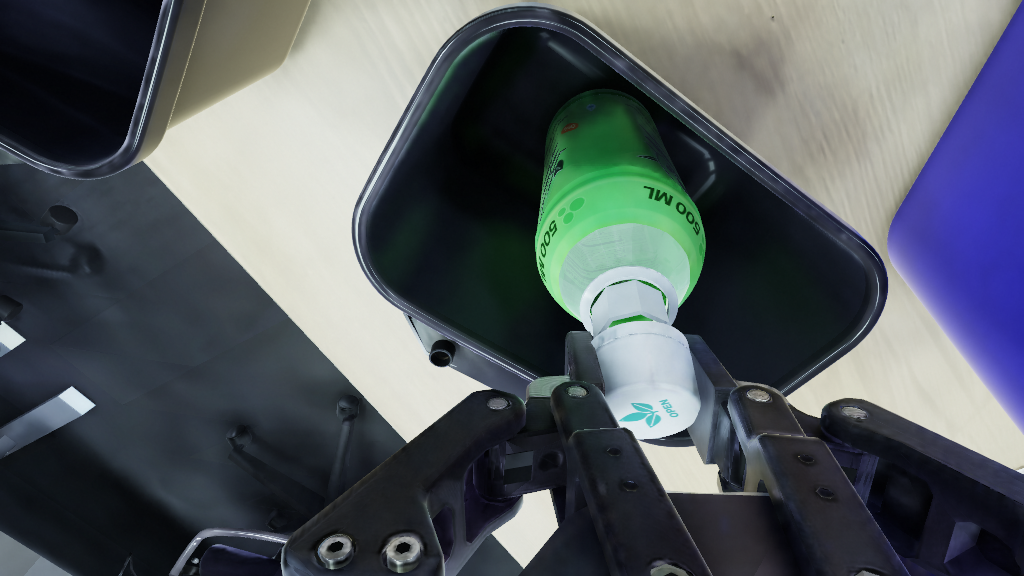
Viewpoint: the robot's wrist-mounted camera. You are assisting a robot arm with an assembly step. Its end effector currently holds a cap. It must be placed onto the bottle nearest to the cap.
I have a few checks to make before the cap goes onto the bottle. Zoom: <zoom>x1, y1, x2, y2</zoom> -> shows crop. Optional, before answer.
<zoom>560, 250, 750, 440</zoom>
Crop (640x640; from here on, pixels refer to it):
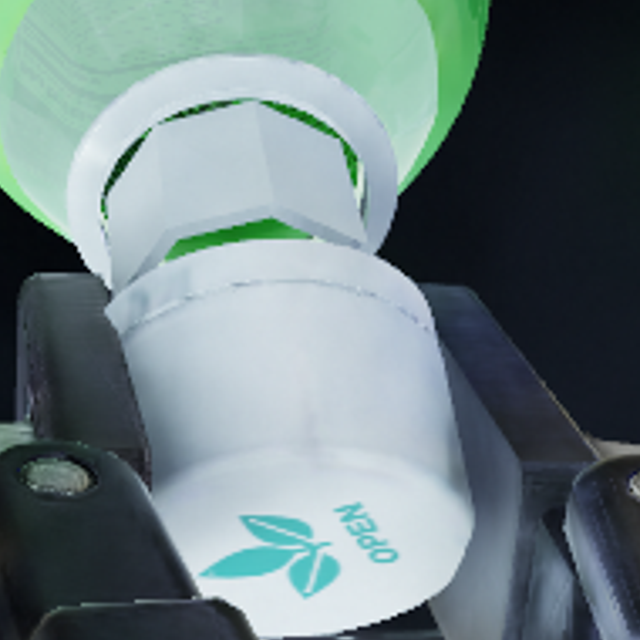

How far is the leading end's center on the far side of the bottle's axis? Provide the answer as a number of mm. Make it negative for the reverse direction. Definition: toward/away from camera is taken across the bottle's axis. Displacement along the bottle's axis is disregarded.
0.0

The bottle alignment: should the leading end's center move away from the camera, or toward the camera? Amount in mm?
0.0 mm

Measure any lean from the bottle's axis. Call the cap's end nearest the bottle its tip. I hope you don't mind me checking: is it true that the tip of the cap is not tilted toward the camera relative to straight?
No

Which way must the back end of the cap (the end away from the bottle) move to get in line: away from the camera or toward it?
Toward it
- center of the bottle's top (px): (251, 316)
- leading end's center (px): (256, 343)
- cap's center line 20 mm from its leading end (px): (287, 546)
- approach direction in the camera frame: [0.09, -0.53, 0.84]
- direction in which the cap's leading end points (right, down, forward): [0.04, -0.73, 0.68]
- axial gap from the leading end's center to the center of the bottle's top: 3.9 mm
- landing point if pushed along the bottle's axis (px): (252, 315)
